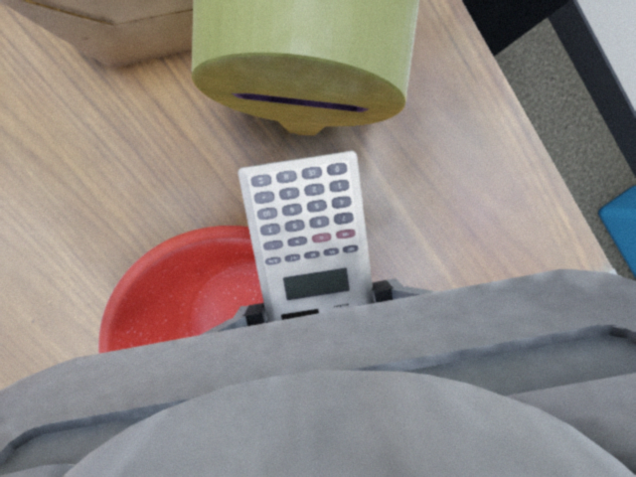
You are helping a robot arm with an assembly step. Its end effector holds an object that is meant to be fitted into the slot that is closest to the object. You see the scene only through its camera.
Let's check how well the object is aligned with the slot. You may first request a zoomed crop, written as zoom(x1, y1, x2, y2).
zoom(200, 50, 490, 340)
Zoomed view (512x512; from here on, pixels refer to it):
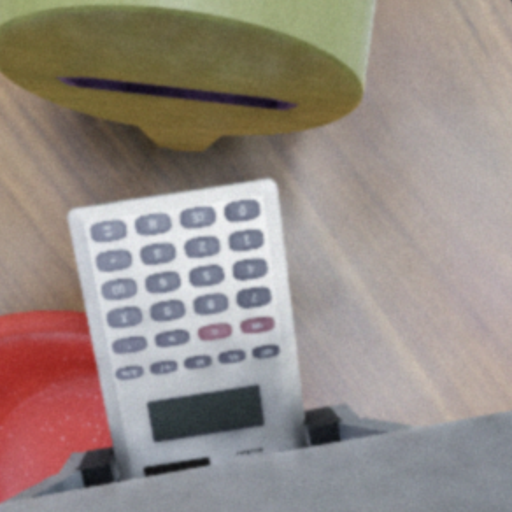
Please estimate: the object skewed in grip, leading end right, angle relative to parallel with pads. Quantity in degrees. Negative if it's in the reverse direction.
2.0
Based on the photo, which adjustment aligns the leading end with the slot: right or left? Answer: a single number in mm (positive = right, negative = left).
-0.1
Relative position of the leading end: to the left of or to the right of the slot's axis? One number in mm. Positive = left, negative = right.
-0.1
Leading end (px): [171, 193]
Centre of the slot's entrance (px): [179, 93]
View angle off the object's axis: 85.4°
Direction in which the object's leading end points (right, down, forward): [-0.15, -0.97, -0.19]
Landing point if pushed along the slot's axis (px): [179, 93]
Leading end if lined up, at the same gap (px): [171, 193]
